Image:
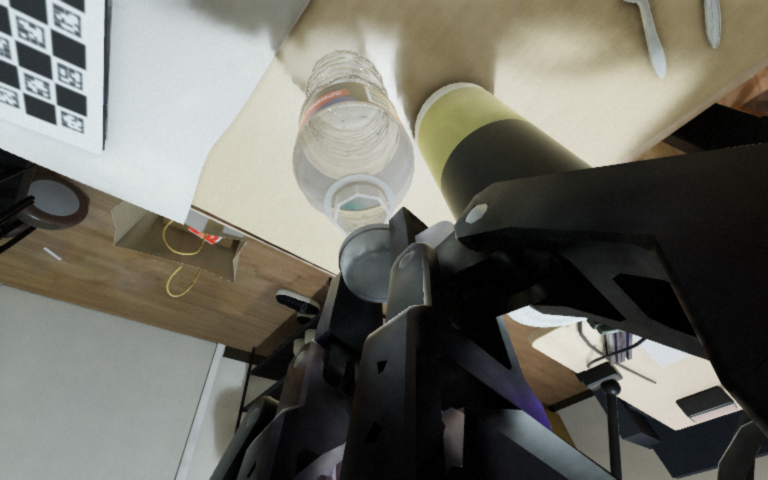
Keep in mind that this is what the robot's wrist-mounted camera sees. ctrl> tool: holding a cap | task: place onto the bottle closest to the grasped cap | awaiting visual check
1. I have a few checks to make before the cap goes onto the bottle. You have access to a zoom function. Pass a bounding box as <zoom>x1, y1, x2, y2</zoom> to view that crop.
<zoom>290, 140, 440, 290</zoom>
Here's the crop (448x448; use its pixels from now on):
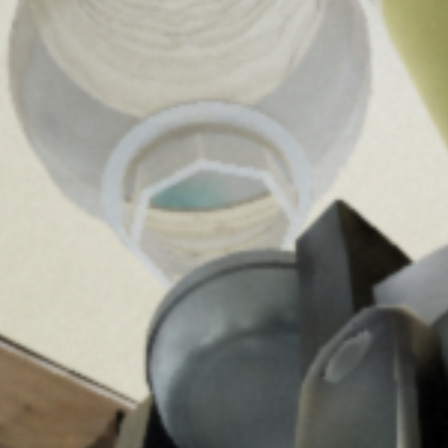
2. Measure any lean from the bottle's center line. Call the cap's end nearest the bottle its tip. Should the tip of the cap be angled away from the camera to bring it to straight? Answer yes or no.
no
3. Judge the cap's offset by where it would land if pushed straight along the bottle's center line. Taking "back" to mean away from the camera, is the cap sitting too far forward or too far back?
too far back
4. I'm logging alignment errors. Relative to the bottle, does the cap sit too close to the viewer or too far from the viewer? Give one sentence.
It sits too far from the viewer.
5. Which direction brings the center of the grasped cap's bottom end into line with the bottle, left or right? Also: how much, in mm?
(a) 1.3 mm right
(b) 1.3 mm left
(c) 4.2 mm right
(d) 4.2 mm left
d
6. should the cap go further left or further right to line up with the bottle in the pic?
further left
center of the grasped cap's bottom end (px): [264, 351]
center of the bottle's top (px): [214, 233]
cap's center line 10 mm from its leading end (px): [272, 399]
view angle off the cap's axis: 34°
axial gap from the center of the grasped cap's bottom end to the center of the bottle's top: 21.1 mm
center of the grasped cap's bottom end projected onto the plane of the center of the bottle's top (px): [247, 250]
